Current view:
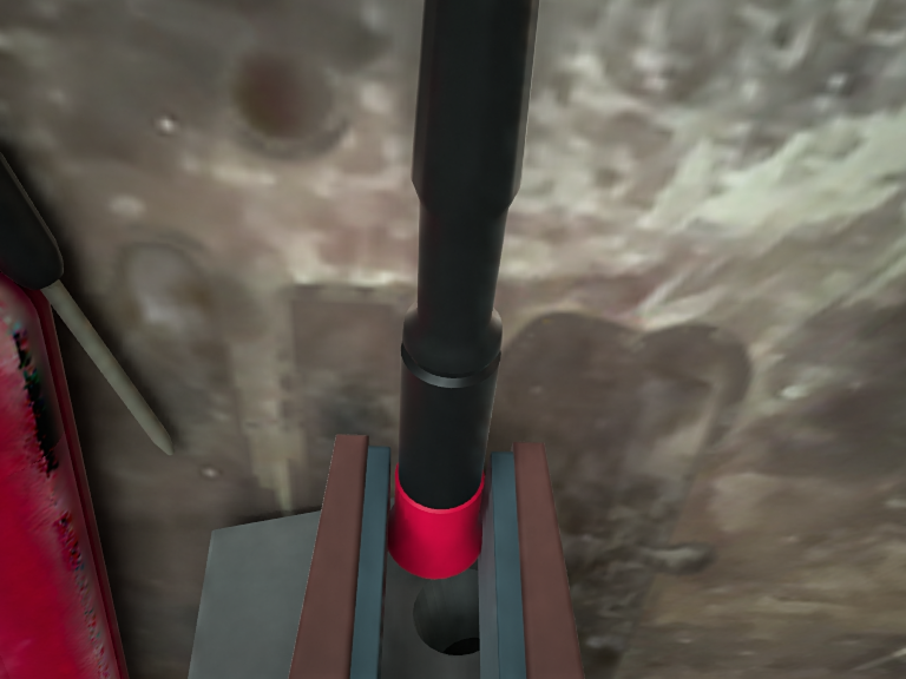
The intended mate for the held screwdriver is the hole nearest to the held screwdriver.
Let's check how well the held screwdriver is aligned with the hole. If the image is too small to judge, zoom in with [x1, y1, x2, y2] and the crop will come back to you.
[150, 179, 650, 679]
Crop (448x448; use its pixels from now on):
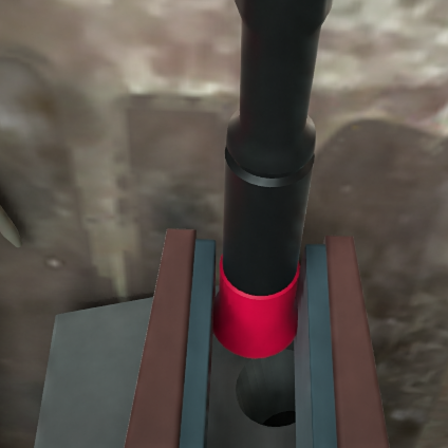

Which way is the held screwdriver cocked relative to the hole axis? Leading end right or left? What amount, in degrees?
left, 9.1°

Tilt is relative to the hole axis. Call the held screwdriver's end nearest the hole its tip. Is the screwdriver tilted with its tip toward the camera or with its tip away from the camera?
It's tilted 8.4° with its tip away from the camera.

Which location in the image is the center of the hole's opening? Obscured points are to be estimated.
[277, 385]

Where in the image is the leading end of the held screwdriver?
[254, 320]

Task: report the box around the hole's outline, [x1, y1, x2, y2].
[235, 348, 320, 426]

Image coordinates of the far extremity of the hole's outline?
[270, 350]

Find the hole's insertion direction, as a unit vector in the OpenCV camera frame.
[0.12, 0.78, 0.61]

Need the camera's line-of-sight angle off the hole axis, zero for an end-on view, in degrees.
32.4°

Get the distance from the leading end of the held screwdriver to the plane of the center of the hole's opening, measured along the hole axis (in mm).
19.5 mm

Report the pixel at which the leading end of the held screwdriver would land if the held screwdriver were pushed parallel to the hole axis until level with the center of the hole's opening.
[269, 386]

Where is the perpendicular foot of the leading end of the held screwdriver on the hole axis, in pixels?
[264, 319]
